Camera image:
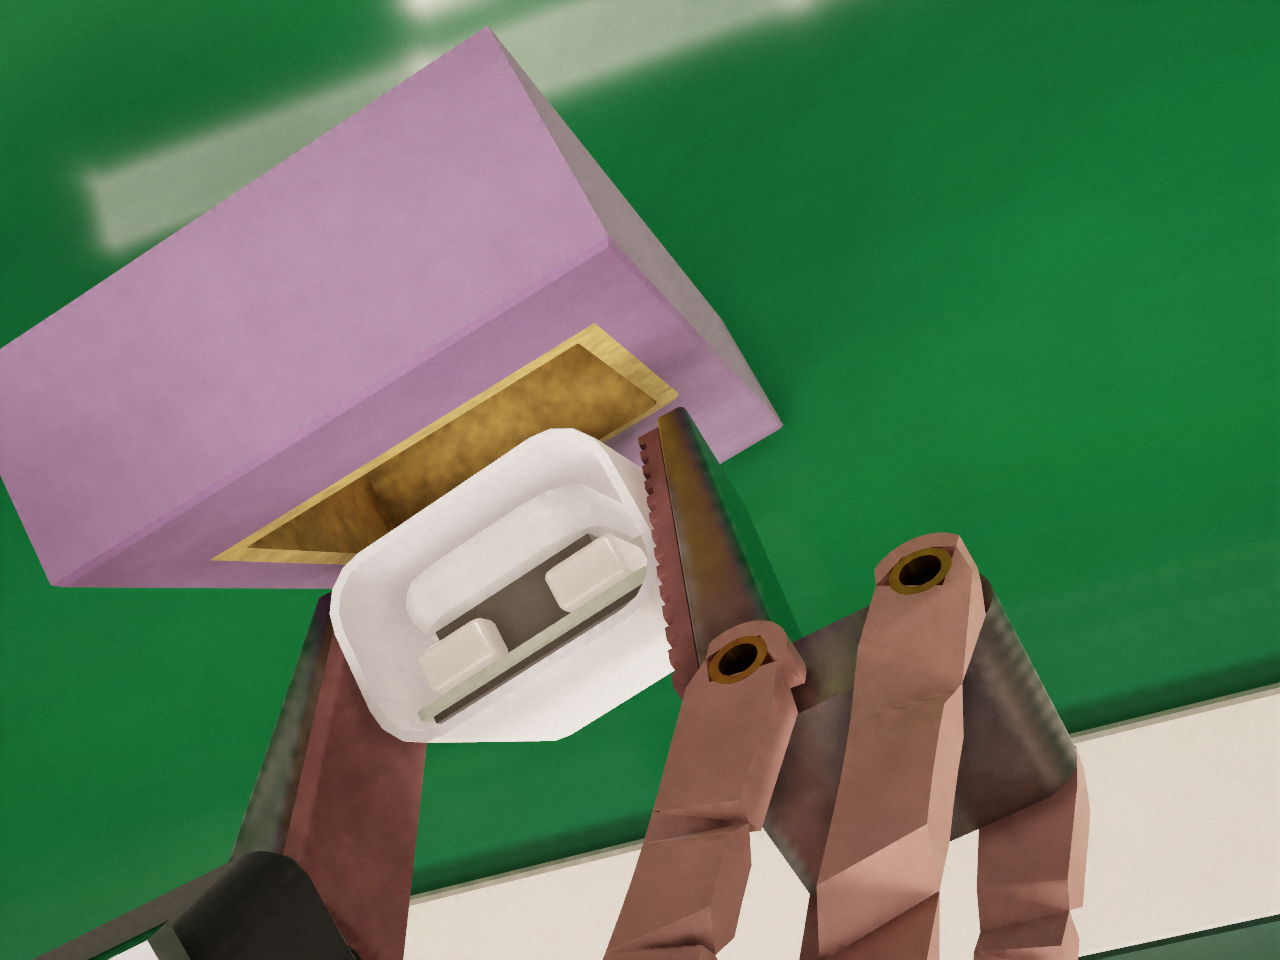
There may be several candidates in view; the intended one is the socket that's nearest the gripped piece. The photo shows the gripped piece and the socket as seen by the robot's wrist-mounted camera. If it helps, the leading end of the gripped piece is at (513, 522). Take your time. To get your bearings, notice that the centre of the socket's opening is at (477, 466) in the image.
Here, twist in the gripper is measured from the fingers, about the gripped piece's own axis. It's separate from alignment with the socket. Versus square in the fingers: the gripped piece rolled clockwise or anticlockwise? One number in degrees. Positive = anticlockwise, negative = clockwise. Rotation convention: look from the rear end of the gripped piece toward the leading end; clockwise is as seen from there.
1
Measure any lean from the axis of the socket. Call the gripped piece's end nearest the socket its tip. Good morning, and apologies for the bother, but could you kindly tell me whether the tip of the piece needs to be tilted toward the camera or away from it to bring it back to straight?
Toward
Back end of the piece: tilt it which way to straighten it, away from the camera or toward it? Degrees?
Away from the camera, 9°
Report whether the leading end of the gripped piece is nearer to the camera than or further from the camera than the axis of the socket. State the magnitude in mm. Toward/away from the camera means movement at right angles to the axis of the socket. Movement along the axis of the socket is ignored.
Further, 12.4 mm
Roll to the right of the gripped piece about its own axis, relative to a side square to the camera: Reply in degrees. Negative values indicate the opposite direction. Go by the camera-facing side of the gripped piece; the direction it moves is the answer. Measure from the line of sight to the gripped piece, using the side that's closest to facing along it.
-17
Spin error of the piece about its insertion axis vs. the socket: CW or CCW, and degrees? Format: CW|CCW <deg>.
CCW 2
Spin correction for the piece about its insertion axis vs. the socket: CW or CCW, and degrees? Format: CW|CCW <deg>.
CW 2
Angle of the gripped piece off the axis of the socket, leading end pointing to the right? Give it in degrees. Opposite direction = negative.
0
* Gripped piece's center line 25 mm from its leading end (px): (591, 671)
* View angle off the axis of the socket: 76°
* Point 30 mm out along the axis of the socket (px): (580, 658)
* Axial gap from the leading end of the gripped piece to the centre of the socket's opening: 6.9 mm
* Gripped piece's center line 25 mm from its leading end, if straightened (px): (594, 674)
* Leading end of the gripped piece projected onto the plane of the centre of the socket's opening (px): (491, 482)
